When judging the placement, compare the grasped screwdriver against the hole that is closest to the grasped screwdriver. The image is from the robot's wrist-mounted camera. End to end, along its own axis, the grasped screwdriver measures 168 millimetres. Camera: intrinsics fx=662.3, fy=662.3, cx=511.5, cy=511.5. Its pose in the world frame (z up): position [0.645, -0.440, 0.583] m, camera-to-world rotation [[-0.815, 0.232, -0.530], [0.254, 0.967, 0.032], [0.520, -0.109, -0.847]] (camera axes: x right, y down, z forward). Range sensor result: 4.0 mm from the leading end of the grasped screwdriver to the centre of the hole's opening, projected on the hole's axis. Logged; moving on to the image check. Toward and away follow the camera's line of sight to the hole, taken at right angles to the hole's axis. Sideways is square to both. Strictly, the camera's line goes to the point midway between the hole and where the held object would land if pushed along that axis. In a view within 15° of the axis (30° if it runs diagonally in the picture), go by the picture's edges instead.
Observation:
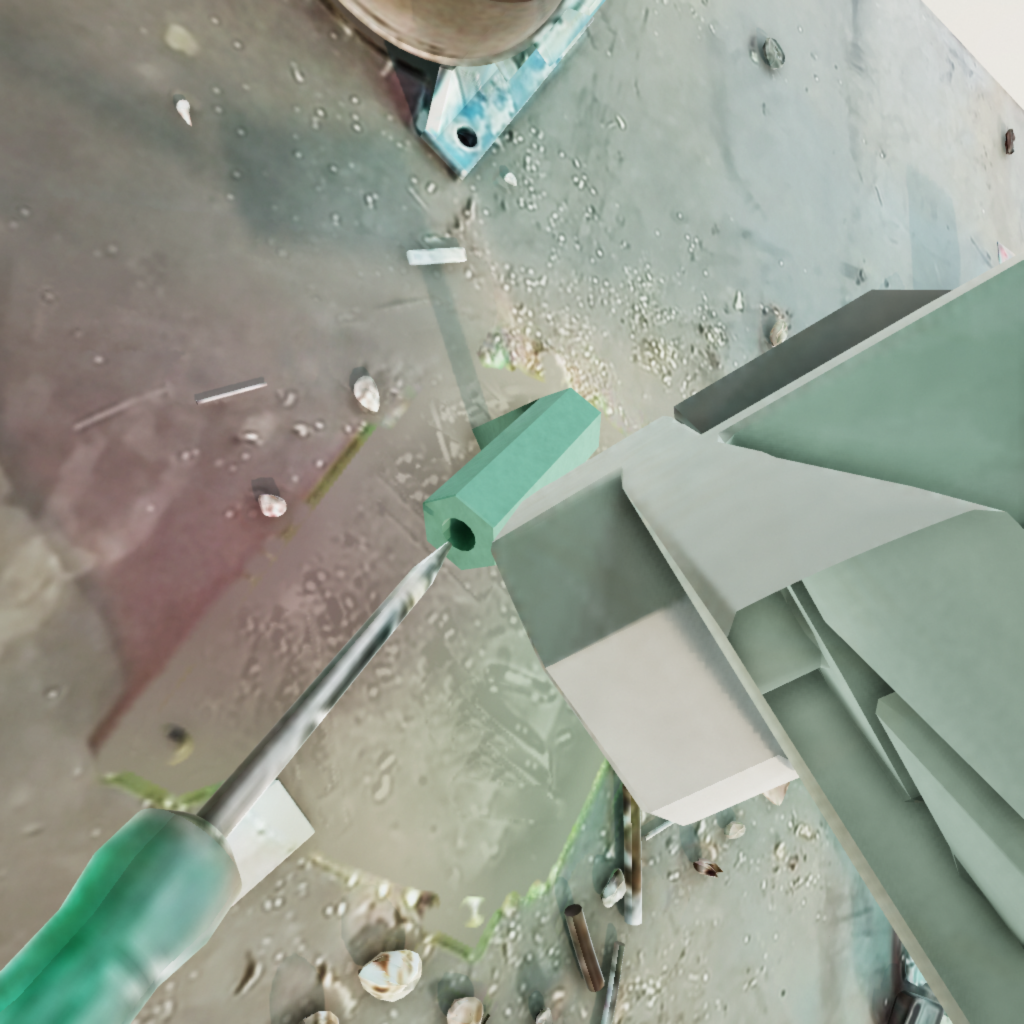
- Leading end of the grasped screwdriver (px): [448, 544]
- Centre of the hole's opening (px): [458, 534]
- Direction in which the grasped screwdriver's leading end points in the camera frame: [0.33, -0.45, 0.83]
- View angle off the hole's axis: 51°
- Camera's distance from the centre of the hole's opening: 15.9 cm
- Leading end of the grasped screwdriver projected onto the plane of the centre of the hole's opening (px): [458, 535]

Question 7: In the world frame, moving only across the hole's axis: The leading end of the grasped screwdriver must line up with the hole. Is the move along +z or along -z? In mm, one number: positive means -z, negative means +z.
-0.2

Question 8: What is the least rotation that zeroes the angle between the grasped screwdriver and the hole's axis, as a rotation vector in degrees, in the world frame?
[-5, 12, 1]

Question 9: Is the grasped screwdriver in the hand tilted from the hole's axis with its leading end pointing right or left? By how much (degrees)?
3° left

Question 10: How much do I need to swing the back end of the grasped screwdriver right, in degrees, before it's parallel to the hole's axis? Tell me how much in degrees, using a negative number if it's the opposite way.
-3

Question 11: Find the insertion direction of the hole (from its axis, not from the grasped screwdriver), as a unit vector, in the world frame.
[-0.89, -0.37, -0.28]

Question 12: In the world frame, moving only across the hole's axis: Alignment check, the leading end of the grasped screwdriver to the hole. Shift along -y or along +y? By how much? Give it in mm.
0.1 mm -y

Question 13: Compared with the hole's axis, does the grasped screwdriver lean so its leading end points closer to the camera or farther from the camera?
Farther

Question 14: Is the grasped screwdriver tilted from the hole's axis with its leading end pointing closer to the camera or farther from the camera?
Farther
